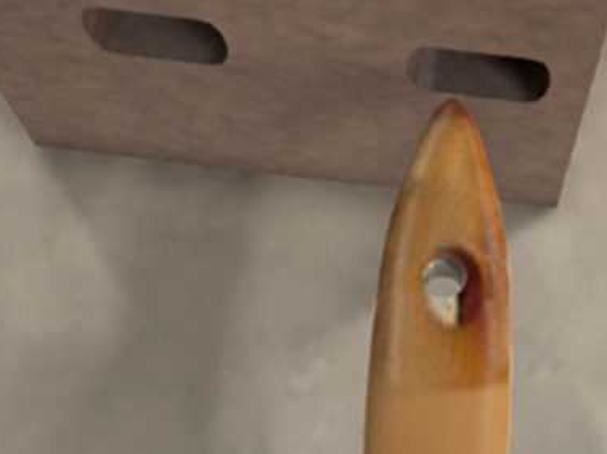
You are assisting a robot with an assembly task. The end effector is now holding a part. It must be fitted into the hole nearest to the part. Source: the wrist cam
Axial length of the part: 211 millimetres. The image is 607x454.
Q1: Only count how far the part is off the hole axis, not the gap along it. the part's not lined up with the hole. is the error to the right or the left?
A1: to the left
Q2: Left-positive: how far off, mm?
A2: 3.7 mm
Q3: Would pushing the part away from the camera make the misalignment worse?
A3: No
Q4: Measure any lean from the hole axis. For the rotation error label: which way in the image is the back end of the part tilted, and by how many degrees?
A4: Right, 4°
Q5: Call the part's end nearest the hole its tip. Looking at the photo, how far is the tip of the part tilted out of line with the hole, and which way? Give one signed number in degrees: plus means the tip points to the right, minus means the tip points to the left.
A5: -4°
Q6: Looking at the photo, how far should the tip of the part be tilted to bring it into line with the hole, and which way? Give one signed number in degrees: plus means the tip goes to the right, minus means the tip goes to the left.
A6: 4°
